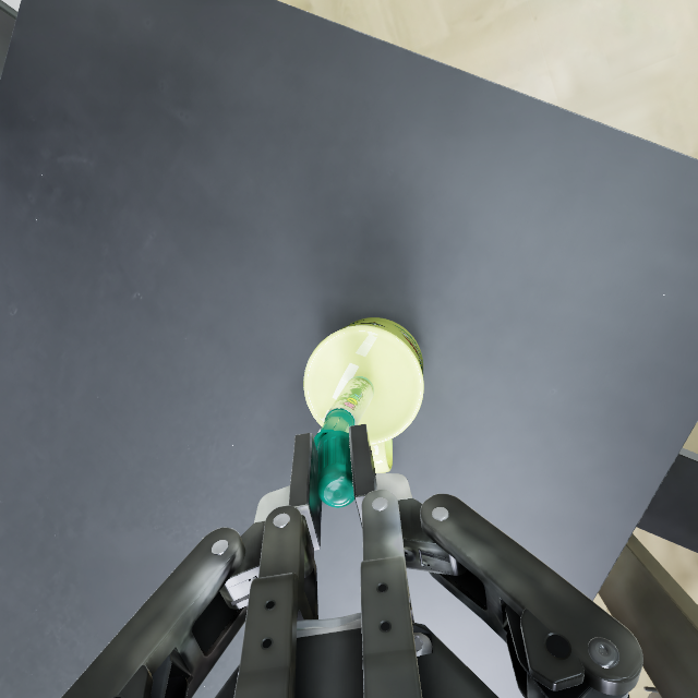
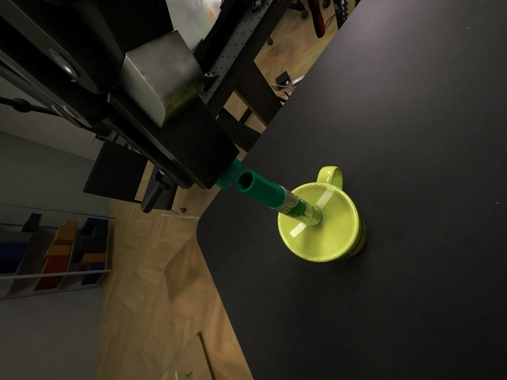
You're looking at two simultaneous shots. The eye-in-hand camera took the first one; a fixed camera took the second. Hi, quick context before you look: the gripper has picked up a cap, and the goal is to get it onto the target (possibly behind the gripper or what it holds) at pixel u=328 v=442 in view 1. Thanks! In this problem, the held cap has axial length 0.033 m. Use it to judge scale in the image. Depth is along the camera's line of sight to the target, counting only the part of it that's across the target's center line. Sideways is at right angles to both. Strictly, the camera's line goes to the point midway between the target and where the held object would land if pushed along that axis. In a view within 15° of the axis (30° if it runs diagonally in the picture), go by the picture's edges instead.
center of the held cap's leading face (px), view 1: [338, 448]
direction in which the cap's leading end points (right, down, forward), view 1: [-0.02, -0.27, 0.96]
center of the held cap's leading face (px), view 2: [229, 174]
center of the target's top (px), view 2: [245, 180]
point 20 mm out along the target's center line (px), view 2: [215, 164]
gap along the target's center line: 6.6 mm
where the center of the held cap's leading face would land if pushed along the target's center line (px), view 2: [238, 178]
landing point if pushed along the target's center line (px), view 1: [340, 443]
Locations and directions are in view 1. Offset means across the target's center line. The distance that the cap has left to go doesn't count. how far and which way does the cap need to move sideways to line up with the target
5.0 mm left
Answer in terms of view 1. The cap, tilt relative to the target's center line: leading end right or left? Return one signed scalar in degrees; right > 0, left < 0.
-13
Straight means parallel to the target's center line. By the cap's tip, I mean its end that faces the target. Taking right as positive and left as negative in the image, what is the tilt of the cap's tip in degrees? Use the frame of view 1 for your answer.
-13°
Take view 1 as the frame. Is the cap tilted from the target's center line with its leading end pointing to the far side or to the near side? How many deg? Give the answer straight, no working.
4 degrees to the near side
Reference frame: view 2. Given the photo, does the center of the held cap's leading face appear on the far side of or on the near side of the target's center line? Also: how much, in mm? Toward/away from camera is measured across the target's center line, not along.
5.6 mm to the far side
